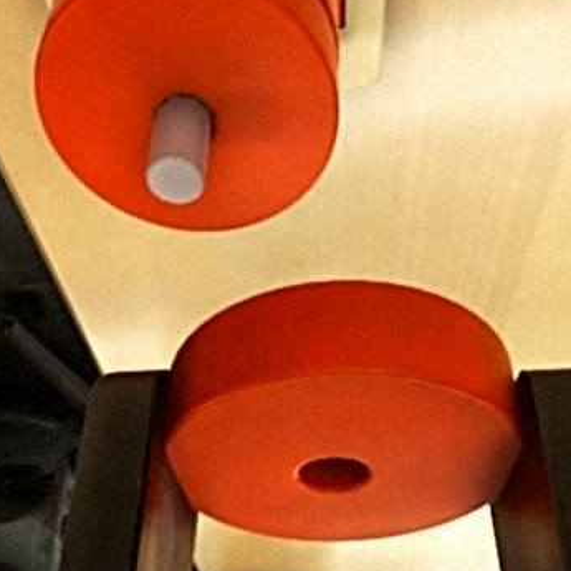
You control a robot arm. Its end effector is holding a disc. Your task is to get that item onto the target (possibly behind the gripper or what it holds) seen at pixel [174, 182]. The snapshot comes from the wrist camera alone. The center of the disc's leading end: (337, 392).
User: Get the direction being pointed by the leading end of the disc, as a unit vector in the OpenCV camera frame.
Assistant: [0.01, -0.86, 0.51]
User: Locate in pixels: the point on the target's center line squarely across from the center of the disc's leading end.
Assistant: (154, 344)
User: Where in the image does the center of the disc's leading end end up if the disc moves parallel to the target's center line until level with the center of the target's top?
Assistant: (333, 237)
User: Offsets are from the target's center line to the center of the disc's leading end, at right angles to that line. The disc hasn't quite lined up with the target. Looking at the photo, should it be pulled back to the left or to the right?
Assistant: It should be pulled back to the left.
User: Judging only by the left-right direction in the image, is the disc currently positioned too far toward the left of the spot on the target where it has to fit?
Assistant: No
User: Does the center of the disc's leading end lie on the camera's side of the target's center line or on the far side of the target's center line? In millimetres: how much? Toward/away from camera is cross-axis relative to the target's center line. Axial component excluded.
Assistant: 7.2 mm to the far side
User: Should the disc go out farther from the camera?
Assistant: No
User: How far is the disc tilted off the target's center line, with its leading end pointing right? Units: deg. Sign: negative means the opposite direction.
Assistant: 0
